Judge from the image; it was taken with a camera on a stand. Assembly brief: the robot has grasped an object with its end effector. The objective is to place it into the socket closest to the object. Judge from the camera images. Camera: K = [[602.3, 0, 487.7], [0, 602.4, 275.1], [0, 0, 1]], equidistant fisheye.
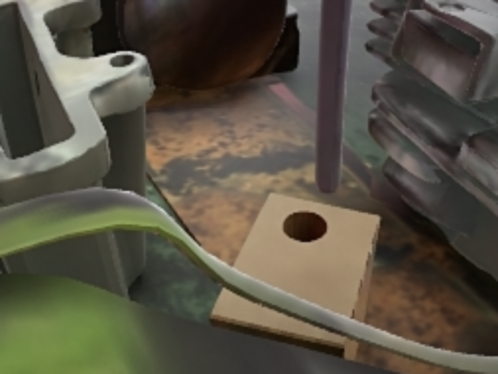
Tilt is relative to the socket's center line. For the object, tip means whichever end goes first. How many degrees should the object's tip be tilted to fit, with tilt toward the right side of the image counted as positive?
-3°
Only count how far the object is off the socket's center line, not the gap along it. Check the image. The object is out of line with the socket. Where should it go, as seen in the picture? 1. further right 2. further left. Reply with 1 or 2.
2
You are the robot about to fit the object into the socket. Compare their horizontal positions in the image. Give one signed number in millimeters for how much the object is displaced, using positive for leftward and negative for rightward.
-4.4 mm
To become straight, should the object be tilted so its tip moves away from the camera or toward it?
It should be tilted so its tip moves toward the camera.
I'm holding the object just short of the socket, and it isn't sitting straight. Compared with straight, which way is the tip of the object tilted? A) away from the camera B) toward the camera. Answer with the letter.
A
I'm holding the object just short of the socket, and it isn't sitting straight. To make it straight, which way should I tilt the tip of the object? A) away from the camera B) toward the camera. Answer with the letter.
B
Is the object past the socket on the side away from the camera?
No
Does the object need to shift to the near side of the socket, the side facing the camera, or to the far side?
far
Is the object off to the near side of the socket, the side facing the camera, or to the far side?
near
